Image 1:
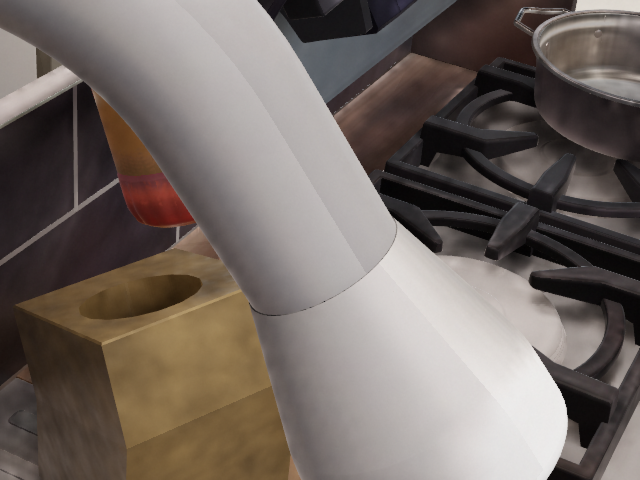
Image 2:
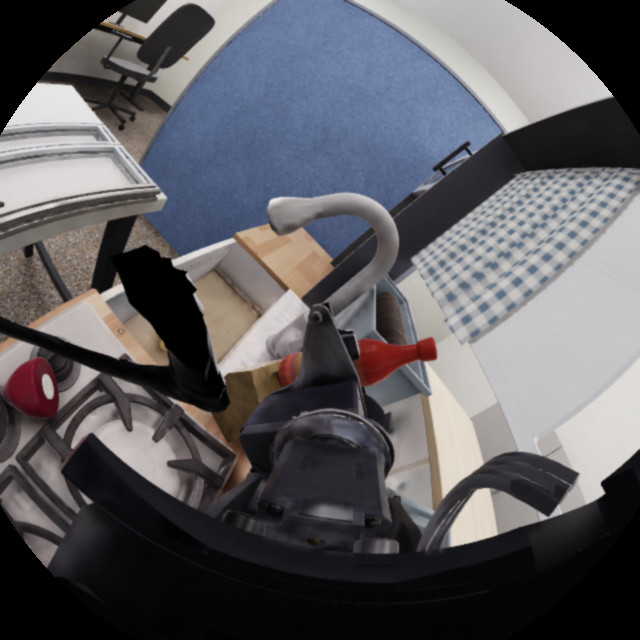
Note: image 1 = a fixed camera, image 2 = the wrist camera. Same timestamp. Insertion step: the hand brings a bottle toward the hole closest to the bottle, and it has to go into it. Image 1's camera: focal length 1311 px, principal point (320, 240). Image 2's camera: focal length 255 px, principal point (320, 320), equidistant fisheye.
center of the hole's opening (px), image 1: (140, 296)
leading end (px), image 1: (194, 210)
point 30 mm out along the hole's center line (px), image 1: (116, 192)
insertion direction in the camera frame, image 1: [0.18, 0.95, 0.27]
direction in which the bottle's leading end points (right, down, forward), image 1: [0.24, 0.91, 0.32]
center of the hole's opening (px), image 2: (279, 389)
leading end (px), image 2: (287, 375)
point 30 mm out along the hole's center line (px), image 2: (308, 387)
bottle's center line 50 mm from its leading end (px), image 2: (346, 366)
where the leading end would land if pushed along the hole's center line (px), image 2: (266, 377)
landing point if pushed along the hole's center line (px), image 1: (211, 287)
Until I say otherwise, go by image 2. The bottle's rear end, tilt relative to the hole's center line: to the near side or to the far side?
far side
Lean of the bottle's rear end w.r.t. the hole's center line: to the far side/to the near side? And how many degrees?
far side, 4.8 deg
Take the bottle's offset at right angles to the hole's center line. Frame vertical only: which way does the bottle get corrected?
Toward the bottom
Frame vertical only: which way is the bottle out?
Toward the top
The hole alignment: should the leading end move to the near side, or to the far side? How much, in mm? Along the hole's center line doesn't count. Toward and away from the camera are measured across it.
far side, 17 mm
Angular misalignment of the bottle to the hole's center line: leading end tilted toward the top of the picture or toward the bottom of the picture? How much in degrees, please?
down, 1.7 deg
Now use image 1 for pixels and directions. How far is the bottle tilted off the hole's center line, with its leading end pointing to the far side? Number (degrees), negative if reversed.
2.8
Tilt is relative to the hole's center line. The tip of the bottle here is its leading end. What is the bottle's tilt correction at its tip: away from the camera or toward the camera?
The tip needs 2.8° toward the camera.
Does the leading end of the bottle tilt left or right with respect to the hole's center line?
right
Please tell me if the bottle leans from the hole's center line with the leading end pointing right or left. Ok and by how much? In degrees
right, 4.3 deg
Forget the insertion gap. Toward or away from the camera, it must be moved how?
Away from the camera
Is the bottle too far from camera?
No
